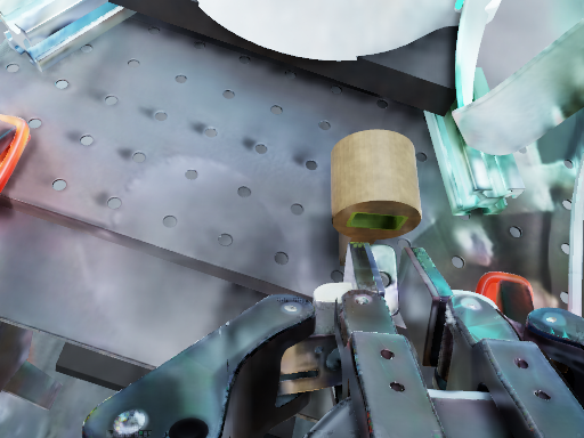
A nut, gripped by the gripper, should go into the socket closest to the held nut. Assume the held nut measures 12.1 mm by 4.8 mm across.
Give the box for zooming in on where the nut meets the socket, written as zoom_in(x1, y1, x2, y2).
zoom_in(330, 160, 450, 280)
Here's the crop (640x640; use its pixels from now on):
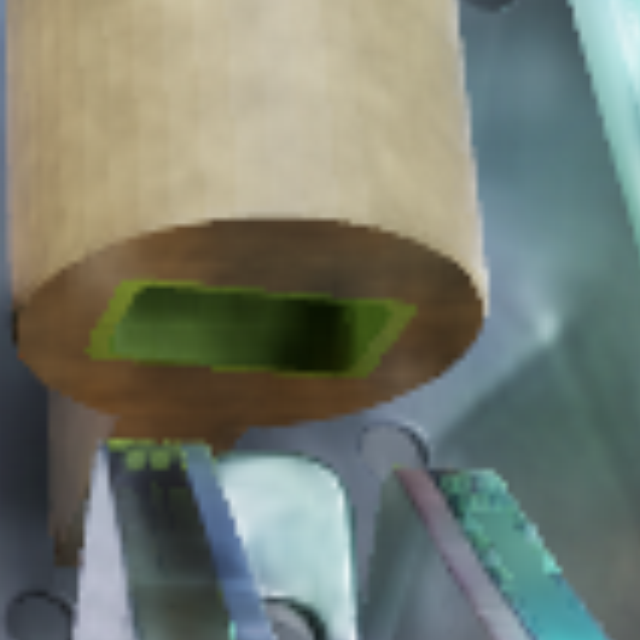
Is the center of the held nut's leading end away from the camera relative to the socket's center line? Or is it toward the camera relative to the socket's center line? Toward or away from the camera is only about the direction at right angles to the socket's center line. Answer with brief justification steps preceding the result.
Leading end at (255, 460), socket at (247, 331)
Gap along the axis ≈ 8.5 mm
Pushed straight in, it lands at (248, 346)
Its miss has a component of 15.4 px away from the camera
Scale that way ≈ 6.65 px/mm
Offset = 15.4 / 6.65 = 2.3 mm
Final answer: Away
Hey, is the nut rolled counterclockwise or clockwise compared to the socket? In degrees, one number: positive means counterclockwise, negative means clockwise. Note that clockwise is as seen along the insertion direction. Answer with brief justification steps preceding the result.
Across its leading end, its midline runs from (177, 462) to (332, 458)
Matched to the socket, that would run from (180, 457) to (328, 464)
So it's rolled about 14° counterclockwise
Final answer: 14
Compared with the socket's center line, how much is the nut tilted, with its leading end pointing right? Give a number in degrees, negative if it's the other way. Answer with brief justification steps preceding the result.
Leading end at (255, 460)
10 mm back along its center line: (264, 606)
If it were straight, that would be at (263, 601)
The difference has a component of 0.1 px left
At about 15.48 px/mm, that's 0.1 / 15.48 = 0.0 mm
Its back end leans asin(0.0 / 10) = 0° that way
Final answer: 0
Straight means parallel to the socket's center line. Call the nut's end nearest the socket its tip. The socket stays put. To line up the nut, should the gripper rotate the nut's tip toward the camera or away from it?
Rotate the tip 6° away from the camera.
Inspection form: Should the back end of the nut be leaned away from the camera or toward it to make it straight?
The back end should be leaned 6° toward the camera.
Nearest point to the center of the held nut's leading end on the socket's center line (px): (254, 446)
